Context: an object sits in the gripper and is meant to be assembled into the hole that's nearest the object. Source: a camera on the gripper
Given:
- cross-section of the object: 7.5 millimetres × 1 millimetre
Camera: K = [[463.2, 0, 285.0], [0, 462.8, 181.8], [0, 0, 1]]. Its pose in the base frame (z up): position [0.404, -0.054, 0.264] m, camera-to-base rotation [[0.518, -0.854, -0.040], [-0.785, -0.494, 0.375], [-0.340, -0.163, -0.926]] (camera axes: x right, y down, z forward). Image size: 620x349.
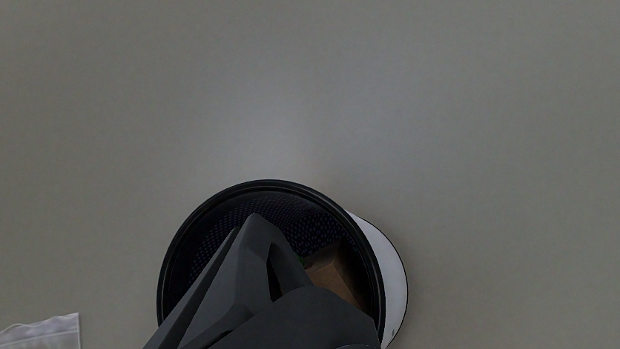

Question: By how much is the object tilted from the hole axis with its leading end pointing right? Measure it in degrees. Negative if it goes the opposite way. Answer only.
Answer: 16

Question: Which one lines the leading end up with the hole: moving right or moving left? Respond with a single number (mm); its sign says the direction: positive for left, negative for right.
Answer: 0.5

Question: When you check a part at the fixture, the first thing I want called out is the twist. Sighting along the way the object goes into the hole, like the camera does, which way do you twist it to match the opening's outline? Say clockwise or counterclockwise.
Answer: counterclockwise

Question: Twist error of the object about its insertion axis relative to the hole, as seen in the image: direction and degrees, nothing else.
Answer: clockwise 11°

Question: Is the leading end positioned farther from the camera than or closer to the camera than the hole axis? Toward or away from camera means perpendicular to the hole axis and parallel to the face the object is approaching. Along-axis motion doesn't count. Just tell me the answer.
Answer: closer

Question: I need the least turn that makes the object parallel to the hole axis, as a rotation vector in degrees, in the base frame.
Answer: [-17, 13, -10]

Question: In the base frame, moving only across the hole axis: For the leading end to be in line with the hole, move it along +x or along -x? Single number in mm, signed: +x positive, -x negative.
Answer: -0.8

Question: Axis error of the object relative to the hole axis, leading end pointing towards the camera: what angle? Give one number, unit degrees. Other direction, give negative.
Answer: -18

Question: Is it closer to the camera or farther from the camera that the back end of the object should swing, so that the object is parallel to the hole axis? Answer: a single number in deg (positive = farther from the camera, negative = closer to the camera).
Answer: 18

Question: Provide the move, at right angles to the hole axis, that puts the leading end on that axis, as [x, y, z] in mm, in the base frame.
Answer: [-0.8, 1.9, -3.4]

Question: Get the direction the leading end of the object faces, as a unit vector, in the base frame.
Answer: [-0.19, -0.73, -0.66]
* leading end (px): (302,268)
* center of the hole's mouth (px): (301,270)
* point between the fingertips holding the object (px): (256,228)
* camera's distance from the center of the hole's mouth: 18.9 cm
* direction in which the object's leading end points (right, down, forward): [0.70, 0.63, 0.34]
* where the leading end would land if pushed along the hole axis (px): (303,271)
